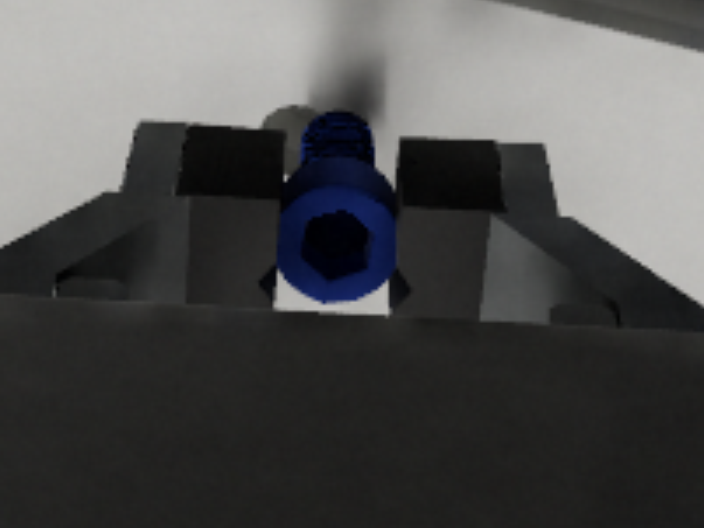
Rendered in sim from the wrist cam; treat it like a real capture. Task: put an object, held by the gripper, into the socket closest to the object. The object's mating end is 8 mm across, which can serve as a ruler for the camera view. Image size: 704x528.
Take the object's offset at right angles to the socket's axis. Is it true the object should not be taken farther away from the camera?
No
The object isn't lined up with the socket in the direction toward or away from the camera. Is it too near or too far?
Too near
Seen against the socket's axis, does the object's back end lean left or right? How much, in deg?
5° right
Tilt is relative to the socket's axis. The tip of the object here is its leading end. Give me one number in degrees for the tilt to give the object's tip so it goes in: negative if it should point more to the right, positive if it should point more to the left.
-5°
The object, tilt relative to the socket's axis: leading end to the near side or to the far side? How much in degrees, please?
11° to the far side
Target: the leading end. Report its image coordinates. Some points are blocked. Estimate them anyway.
x=337, y=143
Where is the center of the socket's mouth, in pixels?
x=298, y=141
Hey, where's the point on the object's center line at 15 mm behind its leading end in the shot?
x=337, y=193
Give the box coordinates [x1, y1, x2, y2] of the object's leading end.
[301, 108, 374, 177]
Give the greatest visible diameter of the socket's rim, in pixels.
81
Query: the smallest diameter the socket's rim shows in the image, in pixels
69
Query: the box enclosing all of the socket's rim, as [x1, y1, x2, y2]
[258, 106, 338, 177]
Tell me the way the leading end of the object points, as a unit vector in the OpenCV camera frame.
[-0.05, -0.26, 0.96]
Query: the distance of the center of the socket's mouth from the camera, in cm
21.7 cm
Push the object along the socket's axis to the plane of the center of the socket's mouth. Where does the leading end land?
x=340, y=132
